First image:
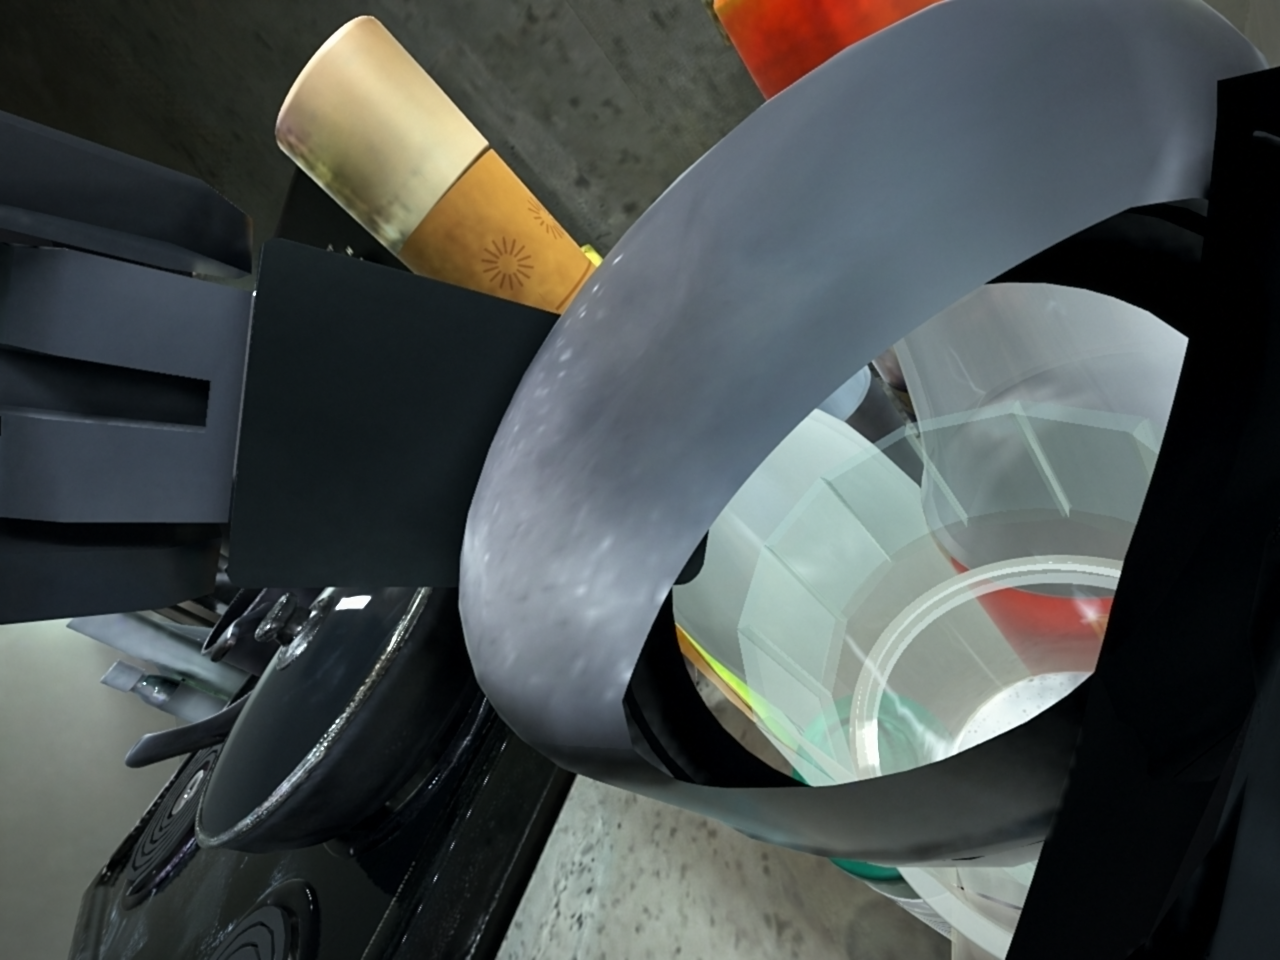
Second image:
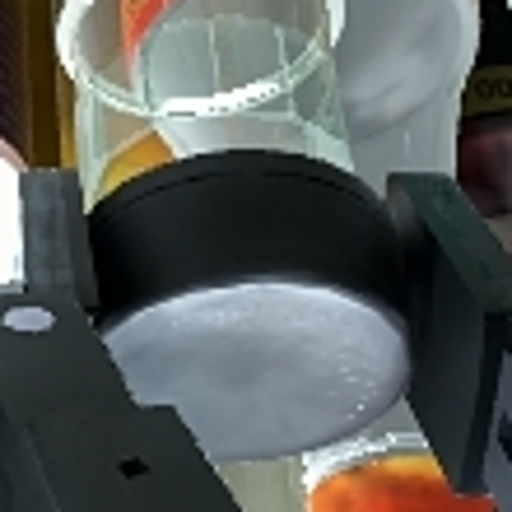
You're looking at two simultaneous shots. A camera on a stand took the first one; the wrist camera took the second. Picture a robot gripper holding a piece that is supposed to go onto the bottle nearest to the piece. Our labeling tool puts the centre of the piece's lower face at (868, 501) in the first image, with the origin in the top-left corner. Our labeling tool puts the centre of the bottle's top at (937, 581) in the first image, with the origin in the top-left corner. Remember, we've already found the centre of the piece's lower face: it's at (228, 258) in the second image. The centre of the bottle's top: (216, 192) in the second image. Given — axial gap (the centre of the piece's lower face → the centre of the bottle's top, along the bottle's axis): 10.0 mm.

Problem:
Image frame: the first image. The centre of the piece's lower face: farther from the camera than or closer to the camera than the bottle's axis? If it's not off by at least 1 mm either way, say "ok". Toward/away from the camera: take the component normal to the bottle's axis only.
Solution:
ok

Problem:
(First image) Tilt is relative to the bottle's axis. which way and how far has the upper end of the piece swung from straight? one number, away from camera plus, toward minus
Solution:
-5°
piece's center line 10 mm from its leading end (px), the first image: (777, 418)
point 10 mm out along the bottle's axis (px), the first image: (874, 500)
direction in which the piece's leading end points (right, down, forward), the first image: [0.71, 0.48, 0.51]
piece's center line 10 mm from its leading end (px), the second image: (238, 323)
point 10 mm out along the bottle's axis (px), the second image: (225, 259)
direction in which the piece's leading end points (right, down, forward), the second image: [0.03, -0.73, 0.68]
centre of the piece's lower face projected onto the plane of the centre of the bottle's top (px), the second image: (219, 191)
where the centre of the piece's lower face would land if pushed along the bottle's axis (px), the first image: (931, 581)
